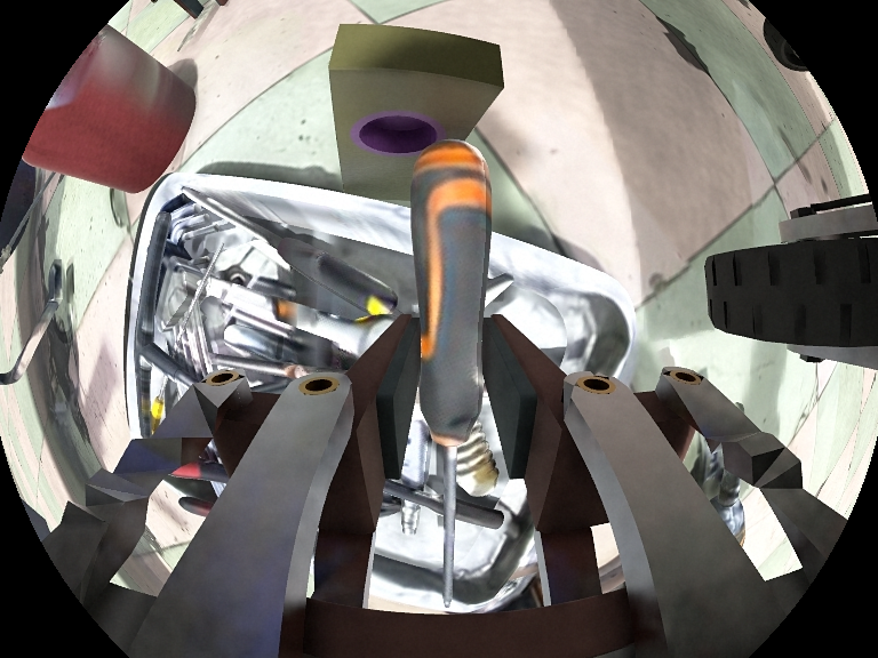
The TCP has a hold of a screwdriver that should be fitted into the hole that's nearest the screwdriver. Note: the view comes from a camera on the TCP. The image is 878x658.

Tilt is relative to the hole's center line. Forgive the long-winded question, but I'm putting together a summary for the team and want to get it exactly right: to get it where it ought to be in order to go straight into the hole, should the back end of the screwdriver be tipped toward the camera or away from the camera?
Toward

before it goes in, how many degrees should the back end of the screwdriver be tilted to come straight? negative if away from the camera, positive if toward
+4°

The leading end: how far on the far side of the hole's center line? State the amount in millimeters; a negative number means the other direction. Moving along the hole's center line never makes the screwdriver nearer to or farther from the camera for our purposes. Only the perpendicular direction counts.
-2.1

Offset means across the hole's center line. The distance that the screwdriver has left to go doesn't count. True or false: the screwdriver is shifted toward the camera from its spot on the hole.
True

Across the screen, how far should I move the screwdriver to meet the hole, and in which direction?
19.0 mm to the left

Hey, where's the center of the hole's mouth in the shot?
(398, 136)

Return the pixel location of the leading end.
(450, 144)

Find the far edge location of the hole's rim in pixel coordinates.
(400, 153)

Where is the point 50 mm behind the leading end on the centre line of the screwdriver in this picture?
(451, 281)

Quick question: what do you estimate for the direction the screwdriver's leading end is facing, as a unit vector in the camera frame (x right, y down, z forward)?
[0.00, -0.99, -0.15]

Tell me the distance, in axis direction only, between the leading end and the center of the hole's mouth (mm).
4.4 mm

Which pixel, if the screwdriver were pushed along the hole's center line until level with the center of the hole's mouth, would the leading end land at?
(450, 134)

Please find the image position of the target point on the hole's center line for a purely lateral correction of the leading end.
(397, 146)
